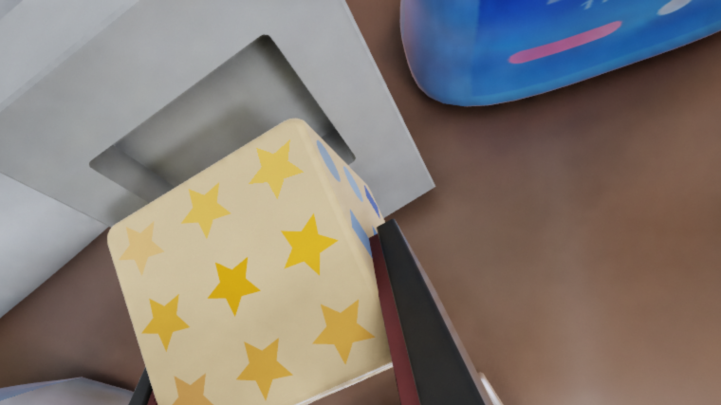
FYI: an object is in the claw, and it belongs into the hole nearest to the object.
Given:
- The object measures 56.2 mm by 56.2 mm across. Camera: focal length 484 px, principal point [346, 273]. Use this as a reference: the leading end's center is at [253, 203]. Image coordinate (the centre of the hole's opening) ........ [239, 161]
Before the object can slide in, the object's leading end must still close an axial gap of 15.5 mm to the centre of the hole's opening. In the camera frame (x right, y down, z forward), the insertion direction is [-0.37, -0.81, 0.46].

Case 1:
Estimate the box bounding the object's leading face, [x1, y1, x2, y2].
[99, 109, 367, 260]
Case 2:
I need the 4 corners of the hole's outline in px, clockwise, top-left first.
[85, 164], [266, 31], [357, 159], [221, 246]
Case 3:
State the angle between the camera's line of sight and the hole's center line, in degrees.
45.9°
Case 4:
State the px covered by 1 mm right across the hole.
3.4
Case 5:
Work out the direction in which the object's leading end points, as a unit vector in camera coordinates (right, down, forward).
[-0.39, -0.89, 0.23]
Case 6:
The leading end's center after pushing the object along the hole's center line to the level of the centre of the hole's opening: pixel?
[238, 164]
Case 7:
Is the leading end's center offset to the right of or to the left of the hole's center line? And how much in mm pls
Left, 0.6 mm
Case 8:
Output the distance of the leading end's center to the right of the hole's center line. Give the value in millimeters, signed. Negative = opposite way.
-0.6
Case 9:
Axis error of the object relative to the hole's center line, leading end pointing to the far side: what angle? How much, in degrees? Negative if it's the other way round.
-14.5
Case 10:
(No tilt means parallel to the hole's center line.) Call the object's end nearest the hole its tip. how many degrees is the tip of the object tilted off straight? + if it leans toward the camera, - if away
+14.5°
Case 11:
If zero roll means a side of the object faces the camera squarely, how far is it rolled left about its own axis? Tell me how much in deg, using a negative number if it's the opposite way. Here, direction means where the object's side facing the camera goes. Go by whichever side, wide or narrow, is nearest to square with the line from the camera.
21.6
